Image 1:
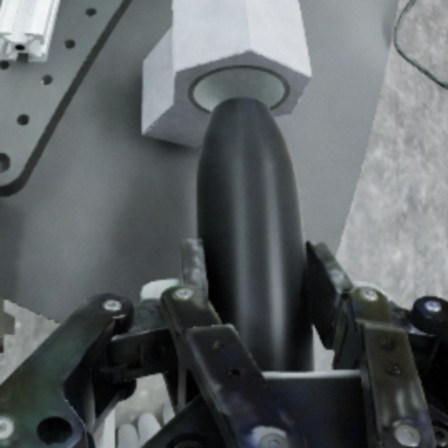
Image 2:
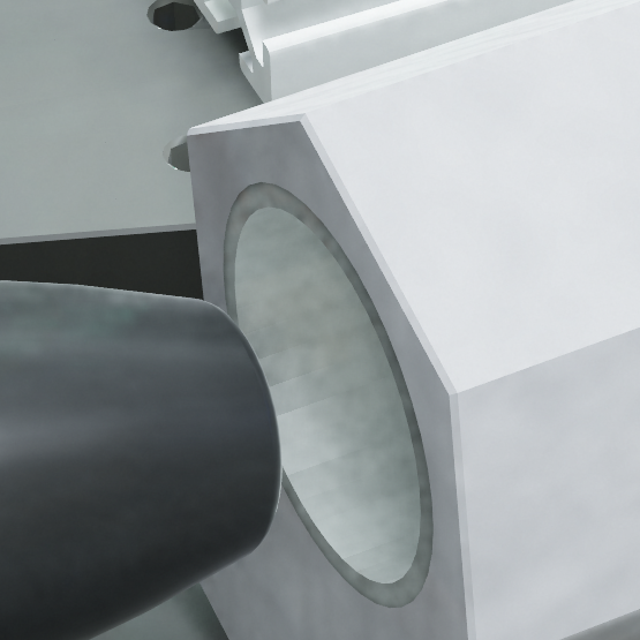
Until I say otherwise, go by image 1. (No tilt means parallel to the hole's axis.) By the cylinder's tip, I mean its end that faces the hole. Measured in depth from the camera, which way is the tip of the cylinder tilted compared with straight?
Away from the camera

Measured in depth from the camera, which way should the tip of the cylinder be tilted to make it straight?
Toward the camera

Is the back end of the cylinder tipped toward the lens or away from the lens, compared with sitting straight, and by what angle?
Toward the lens, 9°
